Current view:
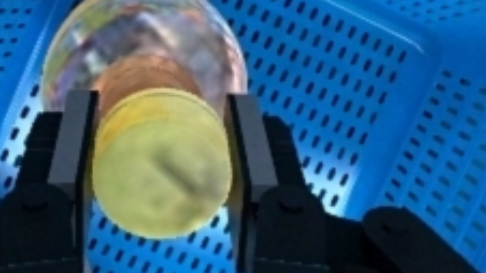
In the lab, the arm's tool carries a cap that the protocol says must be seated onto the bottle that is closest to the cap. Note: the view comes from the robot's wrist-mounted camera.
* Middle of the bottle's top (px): (144, 124)
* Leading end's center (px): (161, 149)
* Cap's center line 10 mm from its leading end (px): (161, 171)
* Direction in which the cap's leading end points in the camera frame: [-0.08, -0.26, 0.96]

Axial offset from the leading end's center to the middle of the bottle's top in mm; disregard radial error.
Hard to tell when looking along the axis: probably 16 to 37 mm. A side view would settle it.
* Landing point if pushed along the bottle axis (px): (161, 130)
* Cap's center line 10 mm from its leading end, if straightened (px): (161, 160)

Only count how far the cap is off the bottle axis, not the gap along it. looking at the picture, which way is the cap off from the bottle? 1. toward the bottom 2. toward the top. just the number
1

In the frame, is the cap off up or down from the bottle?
down

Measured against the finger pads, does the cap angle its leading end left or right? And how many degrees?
0.3° right

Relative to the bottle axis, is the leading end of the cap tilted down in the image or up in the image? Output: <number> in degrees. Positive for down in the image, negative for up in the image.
-13.6

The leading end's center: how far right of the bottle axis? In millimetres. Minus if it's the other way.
4.1
